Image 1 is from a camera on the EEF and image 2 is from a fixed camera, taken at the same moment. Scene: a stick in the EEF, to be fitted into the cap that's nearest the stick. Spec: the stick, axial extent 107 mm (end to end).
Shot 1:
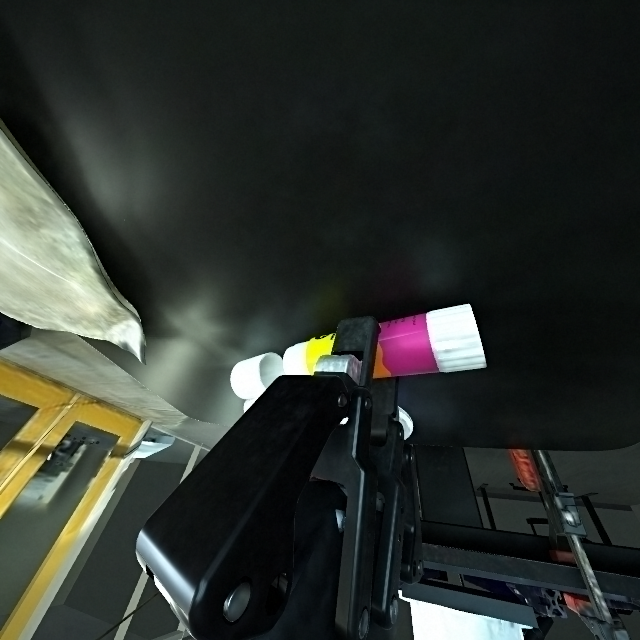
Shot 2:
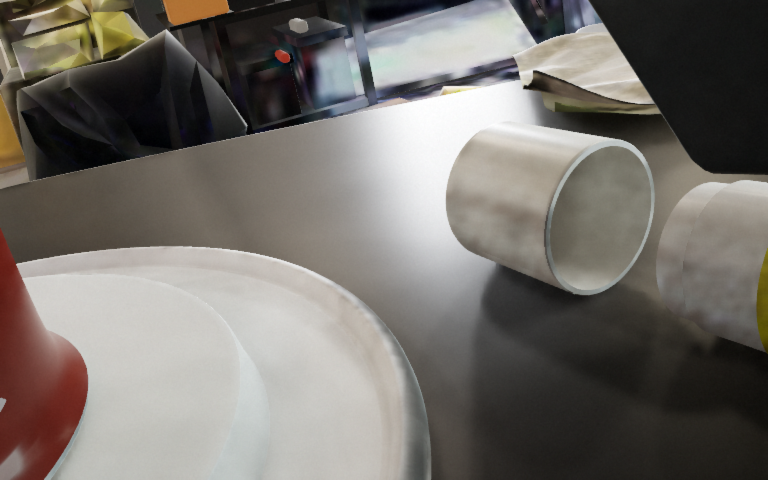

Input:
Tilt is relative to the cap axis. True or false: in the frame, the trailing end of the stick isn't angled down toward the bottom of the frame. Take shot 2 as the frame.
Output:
True
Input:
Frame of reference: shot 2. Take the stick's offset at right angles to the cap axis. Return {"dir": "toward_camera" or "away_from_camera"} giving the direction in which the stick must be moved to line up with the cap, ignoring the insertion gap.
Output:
{"dir": "toward_camera"}
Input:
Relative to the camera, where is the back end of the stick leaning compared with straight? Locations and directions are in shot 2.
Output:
Toward the camera
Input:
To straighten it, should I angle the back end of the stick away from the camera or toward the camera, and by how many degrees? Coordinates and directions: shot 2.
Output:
Away from the camera, 3 degrees
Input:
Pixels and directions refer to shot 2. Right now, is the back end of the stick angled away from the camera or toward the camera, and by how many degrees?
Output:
Toward the camera, 3 degrees
